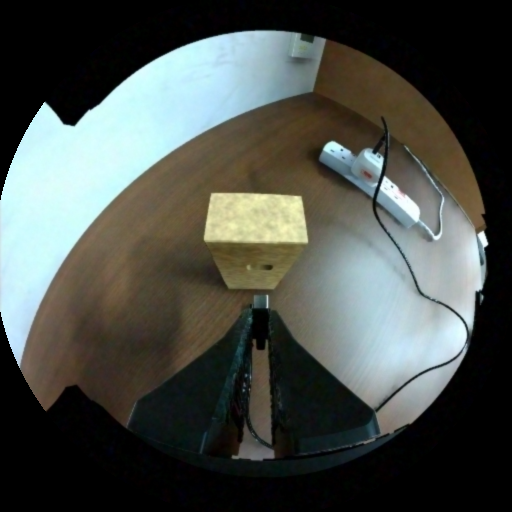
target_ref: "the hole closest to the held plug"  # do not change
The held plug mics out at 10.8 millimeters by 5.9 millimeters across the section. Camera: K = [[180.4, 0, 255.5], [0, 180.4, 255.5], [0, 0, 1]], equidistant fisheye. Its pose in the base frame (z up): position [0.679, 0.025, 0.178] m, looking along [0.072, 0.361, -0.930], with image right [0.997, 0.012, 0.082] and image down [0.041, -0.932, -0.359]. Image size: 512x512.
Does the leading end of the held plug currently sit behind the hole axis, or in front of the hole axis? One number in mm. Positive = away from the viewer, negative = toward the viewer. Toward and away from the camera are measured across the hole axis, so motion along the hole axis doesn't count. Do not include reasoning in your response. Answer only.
-3

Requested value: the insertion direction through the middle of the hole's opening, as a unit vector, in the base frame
[-0.01, 1.00, 0.00]

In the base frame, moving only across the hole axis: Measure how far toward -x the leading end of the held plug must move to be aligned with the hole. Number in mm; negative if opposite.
0

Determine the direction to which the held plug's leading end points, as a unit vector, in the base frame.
[-0.01, 1.00, 0.10]

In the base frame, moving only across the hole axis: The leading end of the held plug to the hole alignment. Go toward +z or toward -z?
-z

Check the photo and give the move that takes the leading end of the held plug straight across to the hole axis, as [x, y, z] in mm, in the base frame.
[-0.3, 0.0, -3.5]

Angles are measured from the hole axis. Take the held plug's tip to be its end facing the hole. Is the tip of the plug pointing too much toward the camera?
Yes

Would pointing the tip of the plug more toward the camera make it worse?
Yes

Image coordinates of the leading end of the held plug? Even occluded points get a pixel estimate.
(261, 295)

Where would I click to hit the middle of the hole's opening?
(259, 267)

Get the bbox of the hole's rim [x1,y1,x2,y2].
[246, 264, 273, 270]

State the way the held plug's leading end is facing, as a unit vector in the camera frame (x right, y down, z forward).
[0.01, -0.96, 0.27]

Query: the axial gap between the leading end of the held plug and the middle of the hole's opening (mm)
18

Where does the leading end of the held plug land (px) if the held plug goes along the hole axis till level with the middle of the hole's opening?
(260, 265)

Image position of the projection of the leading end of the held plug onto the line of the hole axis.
(259, 296)

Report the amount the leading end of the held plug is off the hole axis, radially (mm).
4
